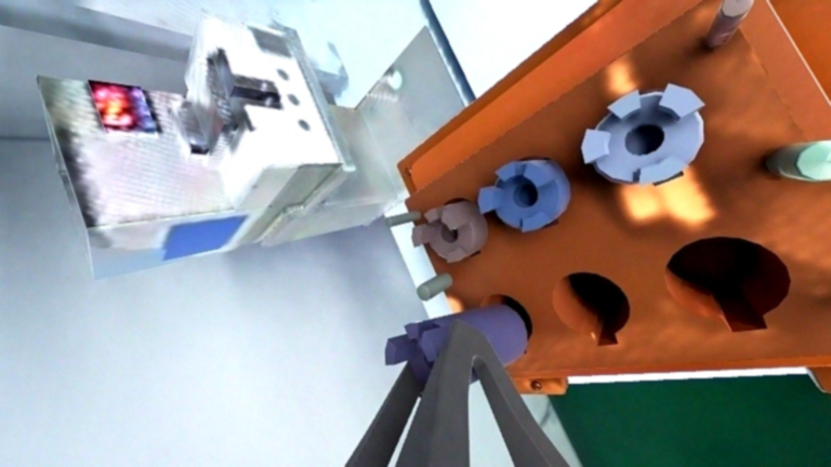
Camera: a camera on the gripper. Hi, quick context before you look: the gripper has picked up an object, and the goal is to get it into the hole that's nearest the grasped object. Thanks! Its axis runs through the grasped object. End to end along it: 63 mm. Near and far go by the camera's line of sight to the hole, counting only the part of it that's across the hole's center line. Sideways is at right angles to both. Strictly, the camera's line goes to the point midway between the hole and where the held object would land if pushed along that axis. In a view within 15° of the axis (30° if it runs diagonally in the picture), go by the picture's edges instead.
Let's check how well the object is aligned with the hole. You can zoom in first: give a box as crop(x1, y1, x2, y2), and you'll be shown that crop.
crop(300, 167, 600, 467)
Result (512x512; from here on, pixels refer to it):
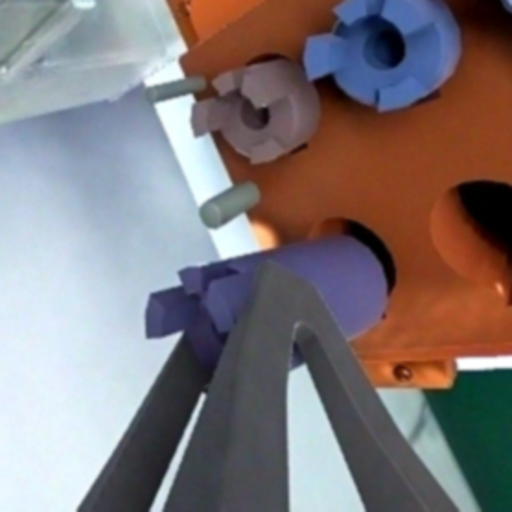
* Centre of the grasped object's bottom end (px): (342, 281)
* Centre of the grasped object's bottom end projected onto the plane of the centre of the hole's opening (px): (351, 270)
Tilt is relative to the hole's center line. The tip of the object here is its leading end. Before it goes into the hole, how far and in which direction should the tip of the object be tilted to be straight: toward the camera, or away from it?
7° toward the camera
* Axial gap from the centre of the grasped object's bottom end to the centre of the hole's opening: 7 mm
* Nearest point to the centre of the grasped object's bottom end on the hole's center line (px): (342, 279)
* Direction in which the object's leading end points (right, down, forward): [0.72, 0.04, 0.69]
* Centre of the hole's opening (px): (351, 269)
